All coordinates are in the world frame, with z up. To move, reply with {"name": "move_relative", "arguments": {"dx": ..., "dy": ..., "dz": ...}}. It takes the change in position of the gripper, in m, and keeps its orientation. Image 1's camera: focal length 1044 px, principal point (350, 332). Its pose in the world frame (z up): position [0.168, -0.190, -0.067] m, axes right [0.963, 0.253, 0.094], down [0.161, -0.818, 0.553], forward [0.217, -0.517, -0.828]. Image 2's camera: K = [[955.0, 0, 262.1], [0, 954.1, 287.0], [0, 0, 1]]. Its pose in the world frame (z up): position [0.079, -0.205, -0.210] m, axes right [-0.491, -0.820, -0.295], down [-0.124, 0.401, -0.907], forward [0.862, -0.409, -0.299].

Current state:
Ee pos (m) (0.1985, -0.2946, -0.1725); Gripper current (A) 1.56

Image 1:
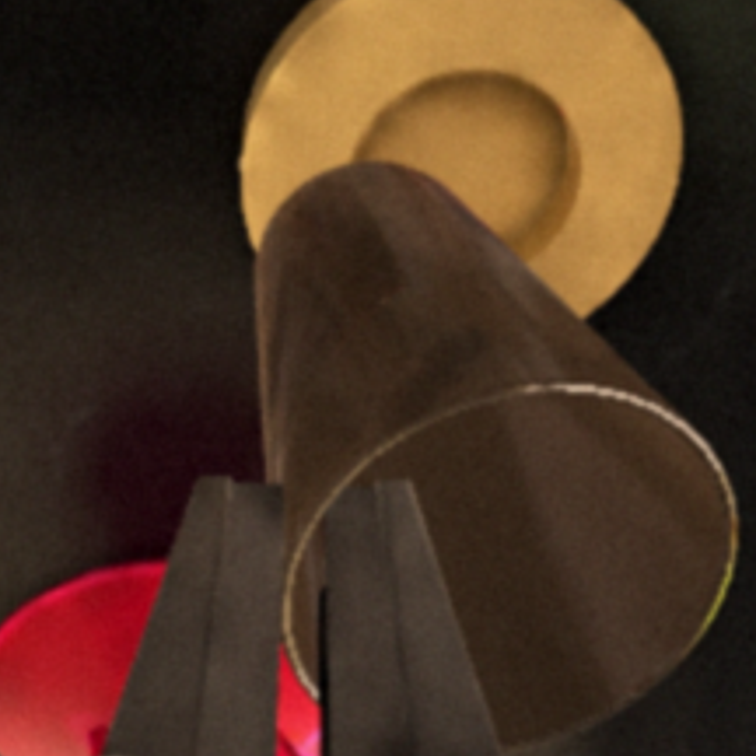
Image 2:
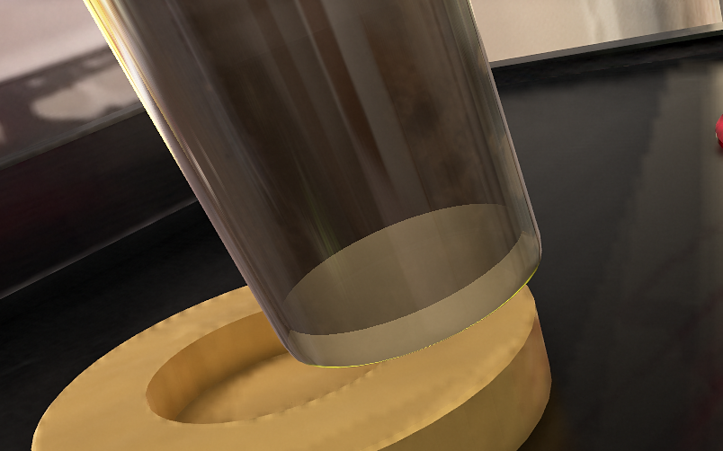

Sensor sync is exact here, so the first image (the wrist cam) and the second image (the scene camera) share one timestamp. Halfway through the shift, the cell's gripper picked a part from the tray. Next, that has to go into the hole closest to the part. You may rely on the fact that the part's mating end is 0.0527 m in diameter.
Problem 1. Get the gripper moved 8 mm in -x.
{"name": "move_relative", "arguments": {"dx": -0.0080, "dy": 0.0000, "dz": 0.0000}}

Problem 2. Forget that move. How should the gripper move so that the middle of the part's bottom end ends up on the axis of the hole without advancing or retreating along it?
{"name": "move_relative", "arguments": {"dx": 0.0178, "dy": 0.0223, "dz": 0.0000}}

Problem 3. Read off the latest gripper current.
1.56 A
